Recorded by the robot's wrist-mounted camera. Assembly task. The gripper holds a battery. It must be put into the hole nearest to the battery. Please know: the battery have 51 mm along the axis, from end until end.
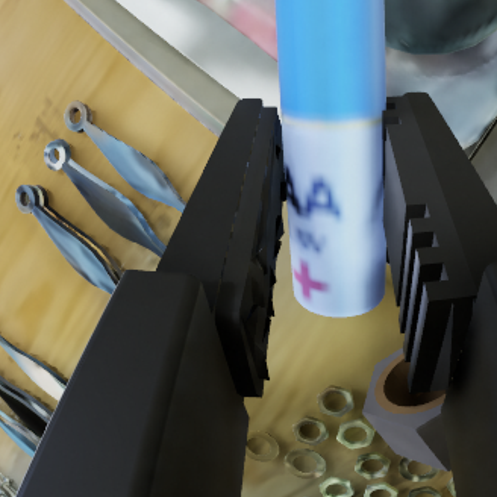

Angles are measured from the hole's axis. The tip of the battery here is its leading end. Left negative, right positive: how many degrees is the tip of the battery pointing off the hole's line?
-24°
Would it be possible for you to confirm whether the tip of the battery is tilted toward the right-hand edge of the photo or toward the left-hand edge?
It is tilted toward the left-hand edge.
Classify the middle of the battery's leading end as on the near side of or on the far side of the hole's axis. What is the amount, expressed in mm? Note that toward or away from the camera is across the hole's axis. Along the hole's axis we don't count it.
5.9 mm to the near side
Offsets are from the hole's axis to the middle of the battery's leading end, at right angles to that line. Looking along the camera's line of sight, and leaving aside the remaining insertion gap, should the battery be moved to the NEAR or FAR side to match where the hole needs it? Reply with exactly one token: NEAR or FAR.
FAR
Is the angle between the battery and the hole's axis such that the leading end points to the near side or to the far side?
Far side
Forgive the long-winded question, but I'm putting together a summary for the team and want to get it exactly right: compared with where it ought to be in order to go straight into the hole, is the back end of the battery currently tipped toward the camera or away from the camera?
Toward
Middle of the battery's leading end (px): x=339, y=295
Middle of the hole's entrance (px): x=423, y=374
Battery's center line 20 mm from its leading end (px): x=336, y=187
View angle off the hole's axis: 49 deg
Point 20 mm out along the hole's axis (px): x=380, y=308
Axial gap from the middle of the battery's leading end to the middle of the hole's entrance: 30.1 mm
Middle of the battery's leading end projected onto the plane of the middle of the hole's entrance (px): x=413, y=402
